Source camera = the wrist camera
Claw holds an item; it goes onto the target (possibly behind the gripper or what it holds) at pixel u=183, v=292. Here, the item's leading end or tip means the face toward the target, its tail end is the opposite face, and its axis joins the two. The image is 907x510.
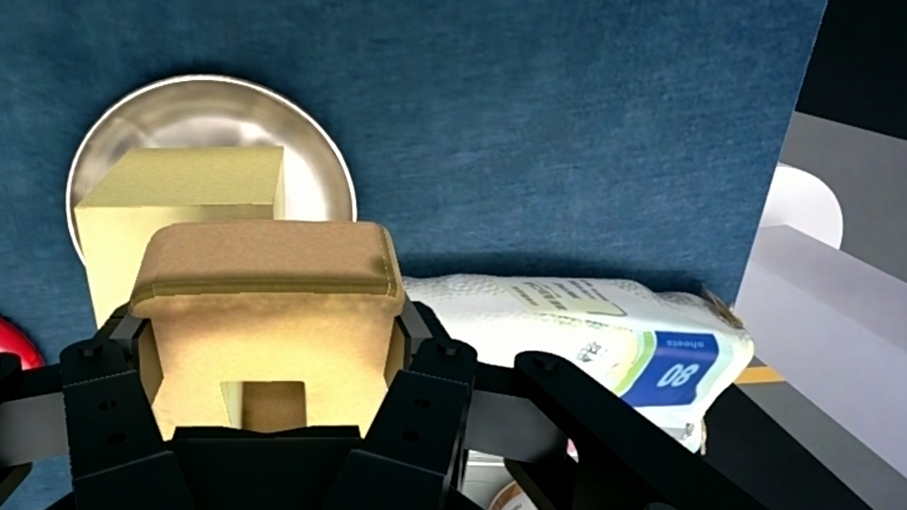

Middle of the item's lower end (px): [271, 338]
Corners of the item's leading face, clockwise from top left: [148, 216], [389, 216], [357, 422], [189, 424]
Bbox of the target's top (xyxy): [73, 207, 278, 366]
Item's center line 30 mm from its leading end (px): [269, 418]
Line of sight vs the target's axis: 35°
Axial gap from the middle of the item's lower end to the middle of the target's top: 20 mm
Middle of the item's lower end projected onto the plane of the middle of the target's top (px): [272, 304]

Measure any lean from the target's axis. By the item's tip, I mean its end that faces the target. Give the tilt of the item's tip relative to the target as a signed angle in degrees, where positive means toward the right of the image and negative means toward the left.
-3°

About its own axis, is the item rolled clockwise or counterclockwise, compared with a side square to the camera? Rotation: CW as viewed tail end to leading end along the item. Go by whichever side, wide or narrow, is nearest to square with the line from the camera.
Counterclockwise

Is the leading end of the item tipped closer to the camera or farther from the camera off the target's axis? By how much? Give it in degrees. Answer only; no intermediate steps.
Closer, 13°
